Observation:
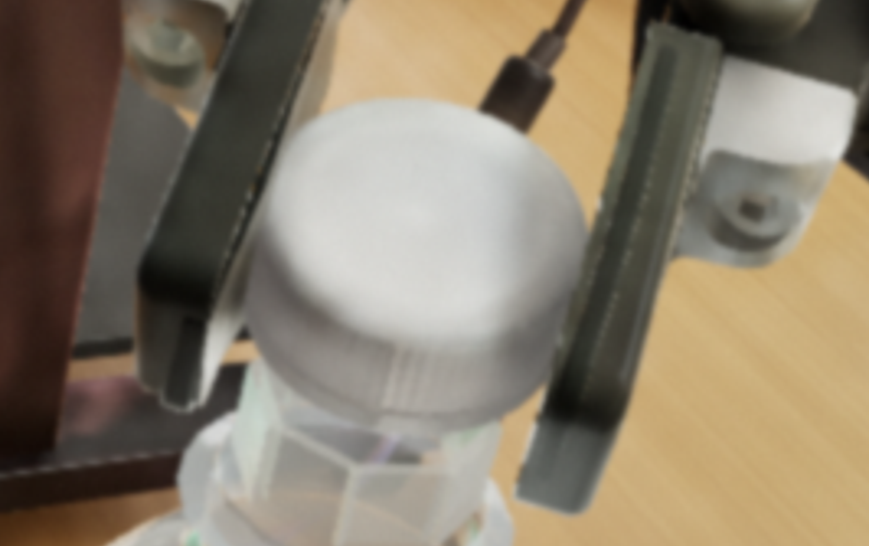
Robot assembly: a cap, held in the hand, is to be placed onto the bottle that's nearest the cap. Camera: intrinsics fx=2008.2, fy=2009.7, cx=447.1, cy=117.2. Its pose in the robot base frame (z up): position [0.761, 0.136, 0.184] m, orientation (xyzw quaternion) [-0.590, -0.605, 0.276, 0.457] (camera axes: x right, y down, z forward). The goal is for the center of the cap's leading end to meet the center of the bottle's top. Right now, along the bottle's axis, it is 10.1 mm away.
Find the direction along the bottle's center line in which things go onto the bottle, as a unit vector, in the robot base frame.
[0.00, 0.00, -1.00]
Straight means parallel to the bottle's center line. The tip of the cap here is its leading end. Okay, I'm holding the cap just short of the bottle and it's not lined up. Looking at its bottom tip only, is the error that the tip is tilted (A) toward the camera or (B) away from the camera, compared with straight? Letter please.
B
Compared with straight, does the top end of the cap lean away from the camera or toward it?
toward
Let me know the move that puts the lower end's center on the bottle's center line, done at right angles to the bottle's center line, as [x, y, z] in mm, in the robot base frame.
[0.2, -0.3, 0.0]
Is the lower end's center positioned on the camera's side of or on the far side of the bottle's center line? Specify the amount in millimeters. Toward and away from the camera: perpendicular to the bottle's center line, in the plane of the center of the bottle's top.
0 mm
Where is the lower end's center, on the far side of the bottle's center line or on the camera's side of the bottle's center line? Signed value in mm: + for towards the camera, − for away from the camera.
0
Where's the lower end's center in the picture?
(404, 302)
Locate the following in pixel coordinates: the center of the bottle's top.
(376, 397)
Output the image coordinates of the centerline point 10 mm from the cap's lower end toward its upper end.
(421, 226)
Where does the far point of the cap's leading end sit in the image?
(433, 187)
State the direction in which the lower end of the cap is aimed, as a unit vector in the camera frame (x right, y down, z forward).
[-0.16, 0.70, 0.69]
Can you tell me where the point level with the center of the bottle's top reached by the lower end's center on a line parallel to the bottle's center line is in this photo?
(380, 396)
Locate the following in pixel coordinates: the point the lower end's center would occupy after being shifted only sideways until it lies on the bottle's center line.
(401, 303)
